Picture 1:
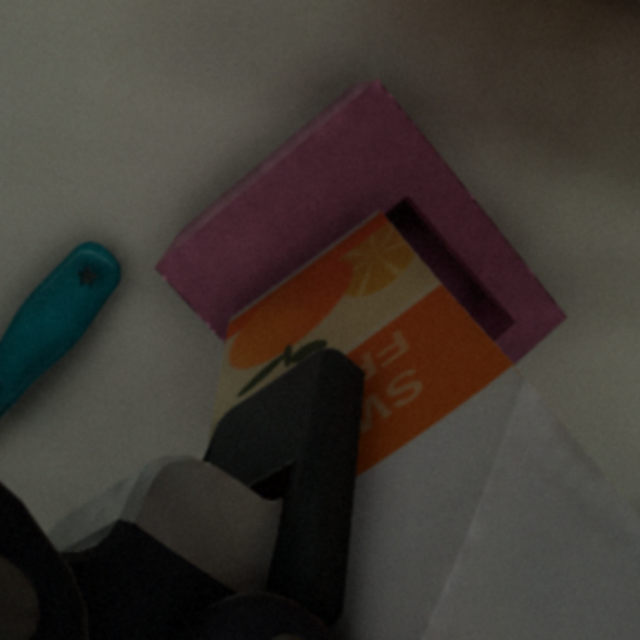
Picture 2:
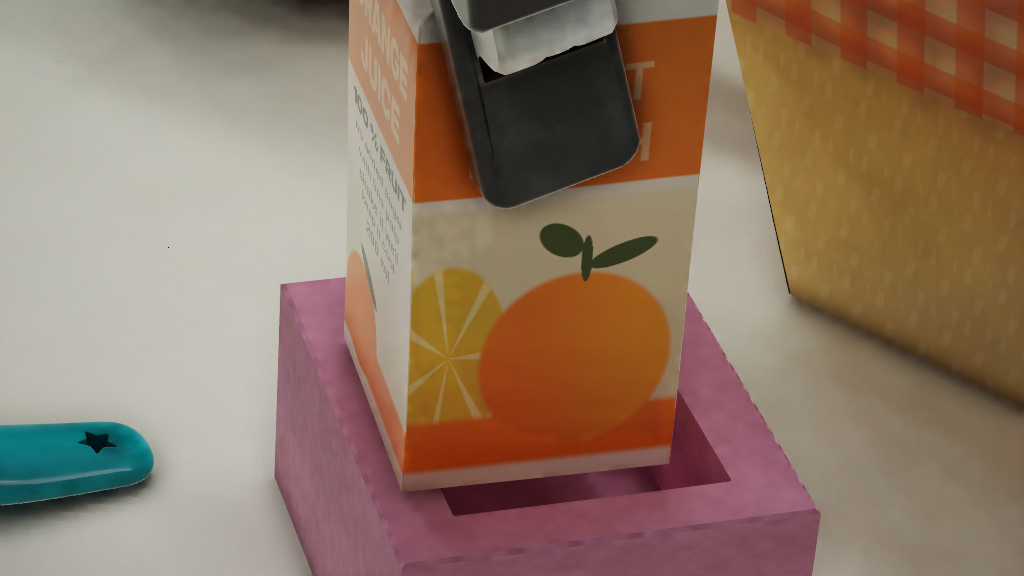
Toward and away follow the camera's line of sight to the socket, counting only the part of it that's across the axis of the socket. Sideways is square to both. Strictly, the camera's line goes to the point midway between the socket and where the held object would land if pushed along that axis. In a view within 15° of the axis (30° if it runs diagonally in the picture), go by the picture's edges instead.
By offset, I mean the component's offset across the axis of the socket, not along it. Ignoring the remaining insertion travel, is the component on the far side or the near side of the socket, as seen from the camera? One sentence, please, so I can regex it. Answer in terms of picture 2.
It is on the far side.
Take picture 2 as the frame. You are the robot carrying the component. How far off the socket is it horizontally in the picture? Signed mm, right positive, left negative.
-7 mm
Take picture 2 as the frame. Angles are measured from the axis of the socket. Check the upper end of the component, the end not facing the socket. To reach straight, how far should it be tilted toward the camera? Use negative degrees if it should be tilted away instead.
-2°
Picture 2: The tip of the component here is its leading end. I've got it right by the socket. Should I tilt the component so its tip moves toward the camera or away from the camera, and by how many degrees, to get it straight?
Tip toward the camera, 2°
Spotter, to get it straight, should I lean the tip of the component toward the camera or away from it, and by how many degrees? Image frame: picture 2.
Toward the camera, 2°
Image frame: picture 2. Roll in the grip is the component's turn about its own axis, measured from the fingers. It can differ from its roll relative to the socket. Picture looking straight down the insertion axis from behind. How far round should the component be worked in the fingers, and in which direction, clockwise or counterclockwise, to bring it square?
6° counterclockwise
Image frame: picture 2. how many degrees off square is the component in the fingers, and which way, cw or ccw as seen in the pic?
6° cw
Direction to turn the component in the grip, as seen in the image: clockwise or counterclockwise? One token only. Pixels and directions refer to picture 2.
counterclockwise
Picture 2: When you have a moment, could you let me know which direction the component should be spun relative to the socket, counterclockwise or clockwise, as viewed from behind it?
Counterclockwise
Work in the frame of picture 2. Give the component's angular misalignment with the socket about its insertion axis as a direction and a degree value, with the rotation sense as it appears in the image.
clockwise 2 deg
